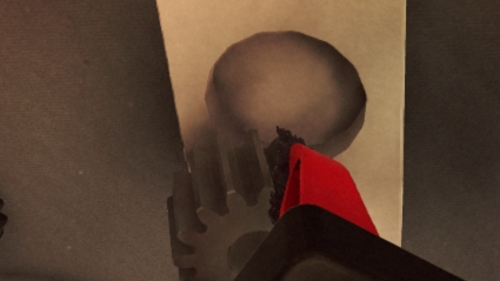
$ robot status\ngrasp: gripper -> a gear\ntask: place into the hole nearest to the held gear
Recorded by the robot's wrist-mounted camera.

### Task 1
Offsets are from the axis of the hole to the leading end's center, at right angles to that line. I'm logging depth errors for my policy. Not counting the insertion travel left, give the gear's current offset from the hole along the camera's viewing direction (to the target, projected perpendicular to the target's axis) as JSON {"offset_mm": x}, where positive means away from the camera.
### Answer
{"offset_mm": 19.8}
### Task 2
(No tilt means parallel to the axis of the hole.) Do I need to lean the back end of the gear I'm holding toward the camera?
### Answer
No.
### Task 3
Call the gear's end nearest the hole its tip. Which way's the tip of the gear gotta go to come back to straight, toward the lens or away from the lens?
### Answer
Toward
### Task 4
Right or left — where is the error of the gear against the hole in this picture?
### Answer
Left
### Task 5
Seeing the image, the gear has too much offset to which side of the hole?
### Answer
The left
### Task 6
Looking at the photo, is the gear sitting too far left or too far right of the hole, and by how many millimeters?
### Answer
Too far left, 4.1 mm
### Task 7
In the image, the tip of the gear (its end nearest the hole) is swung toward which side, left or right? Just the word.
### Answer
left
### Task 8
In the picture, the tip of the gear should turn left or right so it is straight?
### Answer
right
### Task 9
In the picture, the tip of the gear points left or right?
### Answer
left
